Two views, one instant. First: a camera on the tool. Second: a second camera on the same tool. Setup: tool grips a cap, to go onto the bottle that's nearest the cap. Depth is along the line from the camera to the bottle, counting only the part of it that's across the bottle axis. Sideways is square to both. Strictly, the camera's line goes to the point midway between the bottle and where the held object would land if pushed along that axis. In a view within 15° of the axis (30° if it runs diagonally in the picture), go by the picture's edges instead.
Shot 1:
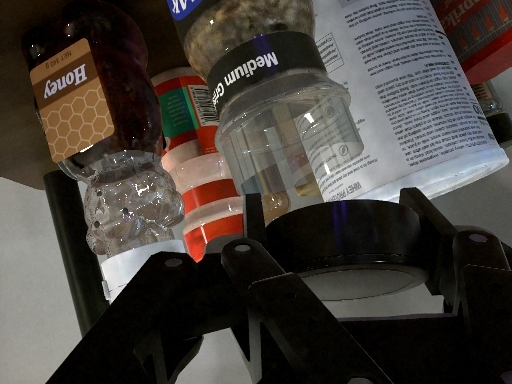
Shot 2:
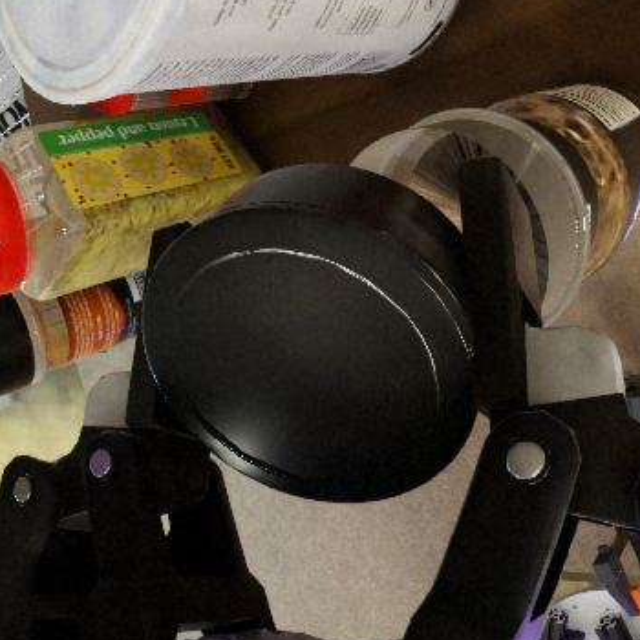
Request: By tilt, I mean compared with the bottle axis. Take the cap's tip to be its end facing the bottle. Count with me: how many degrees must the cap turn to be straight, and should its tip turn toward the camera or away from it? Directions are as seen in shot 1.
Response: 16 degrees, toward the camera.
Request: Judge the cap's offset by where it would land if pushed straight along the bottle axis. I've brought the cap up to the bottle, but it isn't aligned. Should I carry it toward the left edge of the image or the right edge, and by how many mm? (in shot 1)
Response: The left edge, 5 mm
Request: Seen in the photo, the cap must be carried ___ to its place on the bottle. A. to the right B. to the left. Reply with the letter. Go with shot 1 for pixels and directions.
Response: B
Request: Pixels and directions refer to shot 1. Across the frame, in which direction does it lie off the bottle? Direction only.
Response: right
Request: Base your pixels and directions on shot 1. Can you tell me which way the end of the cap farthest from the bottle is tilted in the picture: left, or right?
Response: Left
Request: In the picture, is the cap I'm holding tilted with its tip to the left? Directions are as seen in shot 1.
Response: No
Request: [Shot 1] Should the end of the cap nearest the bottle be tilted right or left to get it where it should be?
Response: left
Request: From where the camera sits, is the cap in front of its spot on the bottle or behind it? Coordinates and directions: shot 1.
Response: in front
